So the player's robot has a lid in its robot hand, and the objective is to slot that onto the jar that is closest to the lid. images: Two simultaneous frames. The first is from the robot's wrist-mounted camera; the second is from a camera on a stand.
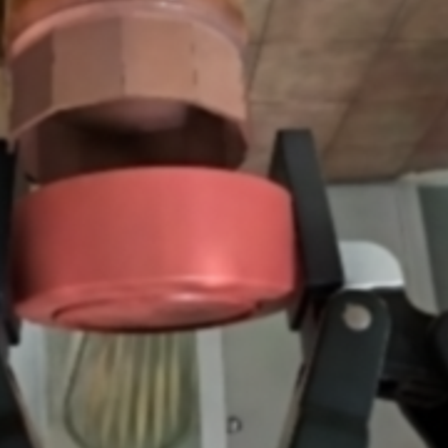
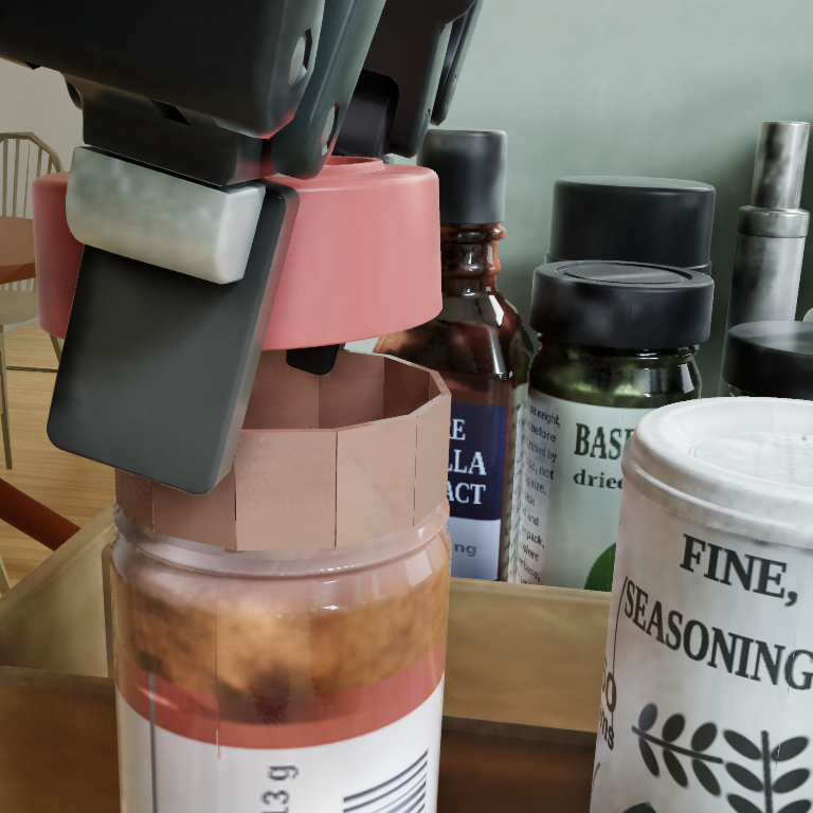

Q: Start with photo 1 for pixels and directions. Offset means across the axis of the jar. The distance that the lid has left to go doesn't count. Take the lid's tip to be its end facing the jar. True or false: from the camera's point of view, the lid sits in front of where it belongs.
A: False
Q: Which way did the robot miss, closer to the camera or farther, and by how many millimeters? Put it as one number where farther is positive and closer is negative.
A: +4.6 mm
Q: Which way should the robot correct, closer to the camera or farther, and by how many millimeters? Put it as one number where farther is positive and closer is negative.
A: -4.6 mm
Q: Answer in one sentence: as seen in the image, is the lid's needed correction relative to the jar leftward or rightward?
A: Its needed correction is leftward.
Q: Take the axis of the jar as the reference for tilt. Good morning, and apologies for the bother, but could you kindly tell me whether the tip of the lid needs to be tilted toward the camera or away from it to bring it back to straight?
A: Away
